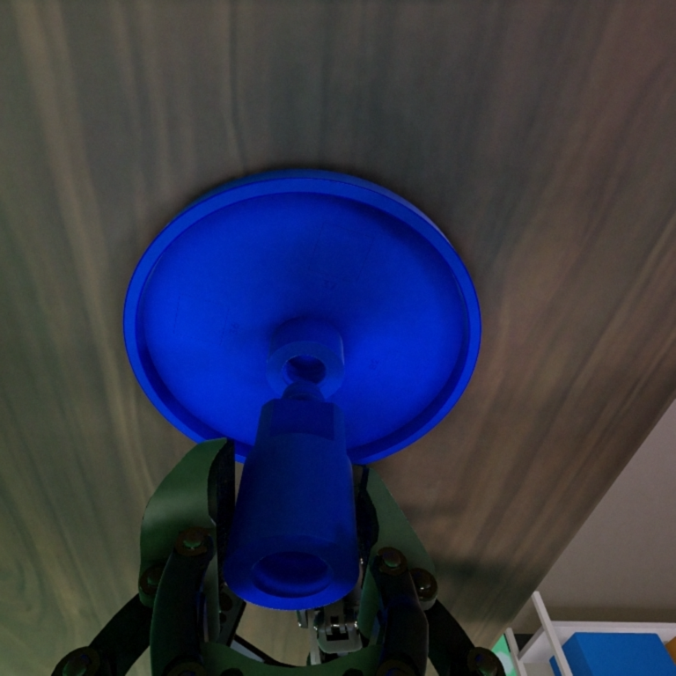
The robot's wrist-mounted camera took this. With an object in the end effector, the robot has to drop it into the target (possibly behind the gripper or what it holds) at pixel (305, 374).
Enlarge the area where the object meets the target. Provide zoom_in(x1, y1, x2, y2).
zoom_in(190, 290, 440, 540)
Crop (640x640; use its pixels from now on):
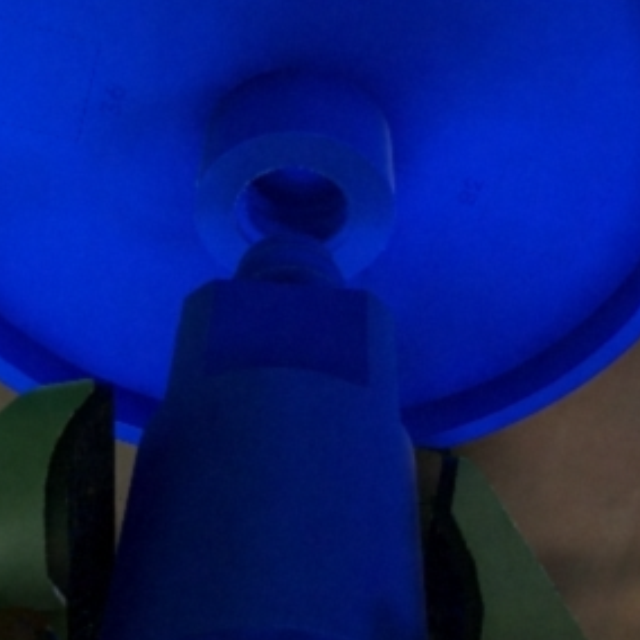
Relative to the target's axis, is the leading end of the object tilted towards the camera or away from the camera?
away
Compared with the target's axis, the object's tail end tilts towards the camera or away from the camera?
towards
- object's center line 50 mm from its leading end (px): (276, 470)
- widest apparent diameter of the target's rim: 121 px
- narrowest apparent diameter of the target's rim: 93 px
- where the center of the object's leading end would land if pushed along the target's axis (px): (293, 187)
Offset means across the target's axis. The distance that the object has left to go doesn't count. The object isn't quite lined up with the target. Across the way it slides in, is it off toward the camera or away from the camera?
toward
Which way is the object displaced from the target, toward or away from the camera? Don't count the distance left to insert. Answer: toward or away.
toward
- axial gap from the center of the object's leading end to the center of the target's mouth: 24 mm
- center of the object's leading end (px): (289, 263)
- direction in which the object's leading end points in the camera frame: [-0.03, -0.53, 0.85]
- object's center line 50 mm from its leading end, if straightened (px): (279, 477)
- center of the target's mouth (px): (294, 216)
